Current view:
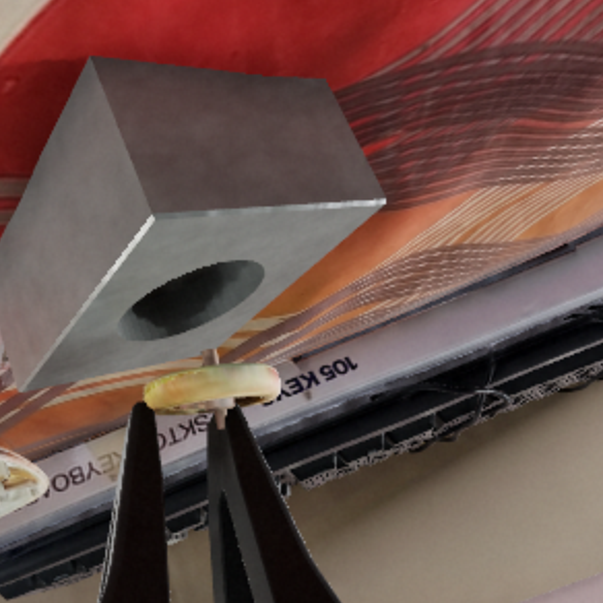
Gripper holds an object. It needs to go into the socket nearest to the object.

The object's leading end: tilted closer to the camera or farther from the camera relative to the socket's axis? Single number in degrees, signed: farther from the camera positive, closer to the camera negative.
-4.3
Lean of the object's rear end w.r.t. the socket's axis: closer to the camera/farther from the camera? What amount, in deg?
farther, 4.3°
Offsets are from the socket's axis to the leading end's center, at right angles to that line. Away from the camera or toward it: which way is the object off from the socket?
away
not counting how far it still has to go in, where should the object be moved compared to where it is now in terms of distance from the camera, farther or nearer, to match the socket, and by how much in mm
nearer, 9 mm
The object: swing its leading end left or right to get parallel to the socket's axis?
left
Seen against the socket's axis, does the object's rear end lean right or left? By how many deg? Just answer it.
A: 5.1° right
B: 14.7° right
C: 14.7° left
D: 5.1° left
C
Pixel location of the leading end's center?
(209, 350)
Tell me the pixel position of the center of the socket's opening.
(191, 303)
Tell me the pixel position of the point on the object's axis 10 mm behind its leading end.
(215, 406)
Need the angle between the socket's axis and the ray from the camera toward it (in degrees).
71.6°
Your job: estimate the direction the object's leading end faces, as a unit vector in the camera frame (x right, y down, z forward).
[-0.12, -0.96, 0.24]
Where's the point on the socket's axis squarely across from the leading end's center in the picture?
(205, 337)
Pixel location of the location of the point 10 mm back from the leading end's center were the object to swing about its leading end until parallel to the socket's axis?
(229, 401)
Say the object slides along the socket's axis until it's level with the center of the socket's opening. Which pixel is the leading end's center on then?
(196, 318)
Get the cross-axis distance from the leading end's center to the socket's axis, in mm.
9 mm
